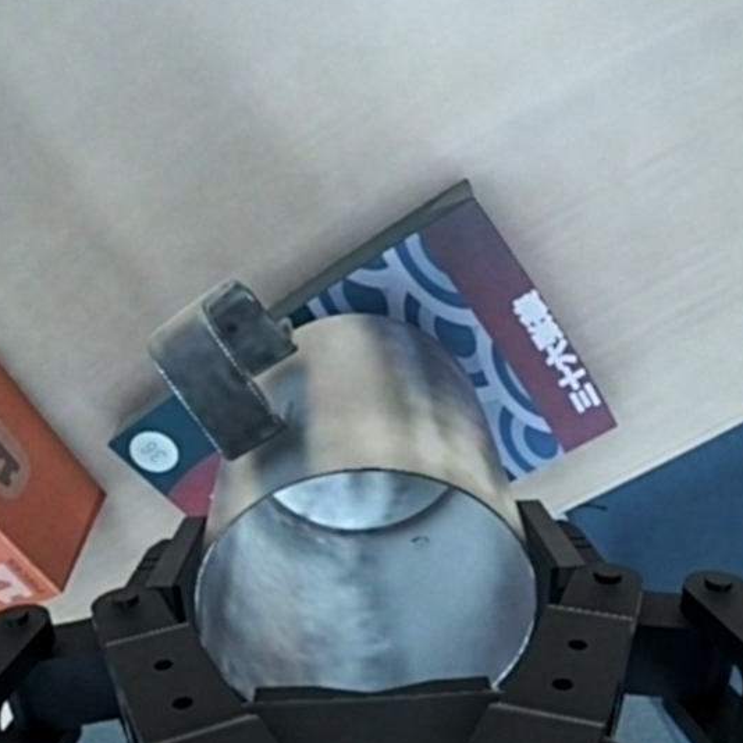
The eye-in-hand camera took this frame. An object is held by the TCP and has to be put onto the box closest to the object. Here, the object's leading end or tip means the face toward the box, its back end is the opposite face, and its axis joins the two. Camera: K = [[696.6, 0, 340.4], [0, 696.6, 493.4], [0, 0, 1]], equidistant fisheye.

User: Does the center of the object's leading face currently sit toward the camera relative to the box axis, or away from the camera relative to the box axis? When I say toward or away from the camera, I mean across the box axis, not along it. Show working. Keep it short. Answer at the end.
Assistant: Leading end at [357, 431], box at [360, 434]
Gap along the axis ≈ 24.9 mm
Pushed straight on, it lands at [357, 384]
Its miss has a component of 49.9 px toward the camera
Scale that way ≈ 2.64 px/mm
Offset = 49.9 / 2.64 = 18.9 mm
Answer: toward
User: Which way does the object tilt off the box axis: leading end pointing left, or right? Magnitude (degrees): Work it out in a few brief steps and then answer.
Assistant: Leading end at [357, 431]
50 mm back along its center line: [362, 529]
If it were straight, that would be at [359, 563]
The difference has a component of 3.8 px right
At about 4.58 px/mm, that's 3.8 / 4.58 = 0.8 mm
Its back end leans asin(0.8 / 50) = 1° that way, so its leading end points left
Answer: left, 1°
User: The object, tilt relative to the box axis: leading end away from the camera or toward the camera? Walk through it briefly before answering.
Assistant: Leading end at [357, 431]
50 mm back along its center line: [362, 529]
If it were straight, that would be at [359, 563]
The difference has a component of 30.8 px toward the camera
At about 3.23 px/mm, that's 30.8 / 3.23 = 9.5 mm
Its back end leans asin(9.5 / 50) = 11° that way, so its leading end points away from the camera
Answer: away
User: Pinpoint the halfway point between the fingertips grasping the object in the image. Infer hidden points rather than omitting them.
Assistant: [364, 550]
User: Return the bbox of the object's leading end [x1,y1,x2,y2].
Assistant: [236, 312, 478, 534]
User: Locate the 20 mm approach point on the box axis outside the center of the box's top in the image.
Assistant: [361, 473]
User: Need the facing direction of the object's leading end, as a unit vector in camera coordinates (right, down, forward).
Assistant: [0.00, -0.50, 0.87]
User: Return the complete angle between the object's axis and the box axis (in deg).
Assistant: 11°
